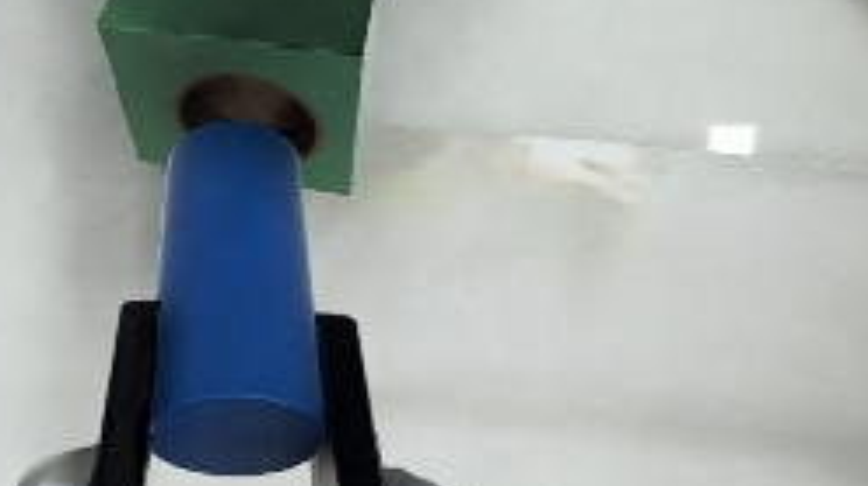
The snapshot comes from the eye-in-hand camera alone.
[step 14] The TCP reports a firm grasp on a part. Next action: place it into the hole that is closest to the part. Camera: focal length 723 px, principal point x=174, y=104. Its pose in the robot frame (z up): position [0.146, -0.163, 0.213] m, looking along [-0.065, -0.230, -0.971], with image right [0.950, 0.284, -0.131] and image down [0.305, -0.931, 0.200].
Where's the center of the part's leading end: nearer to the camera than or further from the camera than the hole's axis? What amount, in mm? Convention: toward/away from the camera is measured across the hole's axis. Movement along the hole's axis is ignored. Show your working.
Leading end at x=233, y=167, hole at x=246, y=125
Gap along the axis ≈ 15.0 mm
Pushed straight in, it lands at x=248, y=116
Its miss has a component of 9.0 px nearer to the camera
Scale that way ≈ 2.5 px/mm
Offset = 9.0 / 2.5 = 3.6 mm
Answer: Nearer, 3.6 mm
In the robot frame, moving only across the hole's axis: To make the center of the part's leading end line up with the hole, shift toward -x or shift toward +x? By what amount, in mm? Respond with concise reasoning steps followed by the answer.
Move to the right ≈ 0.3 mm, along [1.00, 0.03, 0.03]
Move further from the camera ≈ 3.6 mm, along [0.05, -0.76, -0.65]
x: 0.3 × 1.0 + 3.6 × 0.05 = 0.5 mm
Answer: +x, 0.5 mm
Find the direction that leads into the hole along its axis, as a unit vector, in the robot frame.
[0.00, 0.65, -0.76]
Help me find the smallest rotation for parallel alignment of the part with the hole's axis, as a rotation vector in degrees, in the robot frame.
[13, -9, -8]
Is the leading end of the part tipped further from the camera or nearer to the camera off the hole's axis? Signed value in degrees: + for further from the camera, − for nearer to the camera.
12
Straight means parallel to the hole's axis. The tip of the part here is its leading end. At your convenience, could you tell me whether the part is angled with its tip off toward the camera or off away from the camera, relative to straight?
Away
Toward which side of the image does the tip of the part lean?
Left
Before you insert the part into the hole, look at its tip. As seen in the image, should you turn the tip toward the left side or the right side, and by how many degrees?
The right side, 12 degrees
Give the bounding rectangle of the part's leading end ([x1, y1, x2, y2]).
[167, 119, 299, 210]
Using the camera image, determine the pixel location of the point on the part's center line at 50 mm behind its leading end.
x=235, y=379
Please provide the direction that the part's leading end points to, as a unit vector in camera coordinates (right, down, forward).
[0.05, -0.66, 0.75]
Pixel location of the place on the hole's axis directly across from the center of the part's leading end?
x=231, y=176
